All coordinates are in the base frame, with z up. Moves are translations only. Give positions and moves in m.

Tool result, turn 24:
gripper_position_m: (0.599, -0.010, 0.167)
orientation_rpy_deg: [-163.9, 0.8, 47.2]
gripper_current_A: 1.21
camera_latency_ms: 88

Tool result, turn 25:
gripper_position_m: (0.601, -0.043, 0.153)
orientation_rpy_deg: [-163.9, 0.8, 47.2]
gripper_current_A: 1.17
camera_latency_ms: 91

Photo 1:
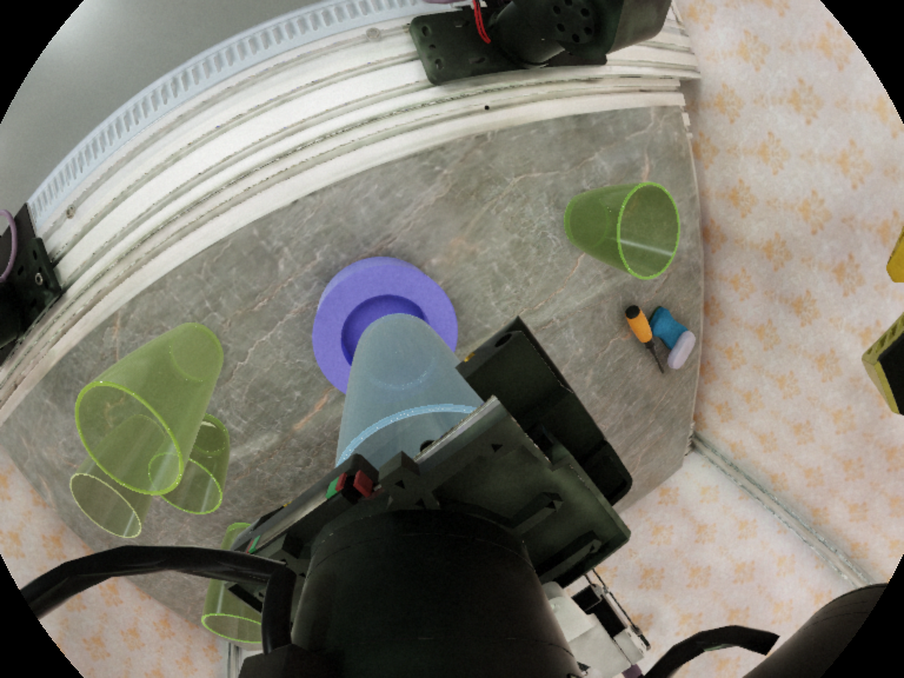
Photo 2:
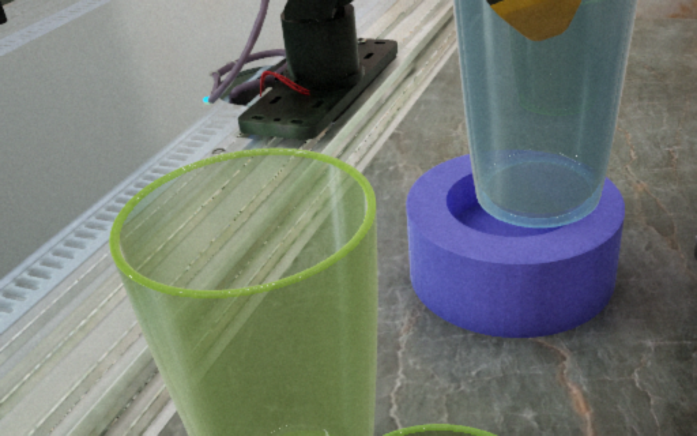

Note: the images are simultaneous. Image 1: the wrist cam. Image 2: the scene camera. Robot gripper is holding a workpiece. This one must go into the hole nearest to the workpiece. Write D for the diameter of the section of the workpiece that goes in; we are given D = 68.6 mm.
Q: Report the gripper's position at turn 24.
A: (0.599, -0.010, 0.167)
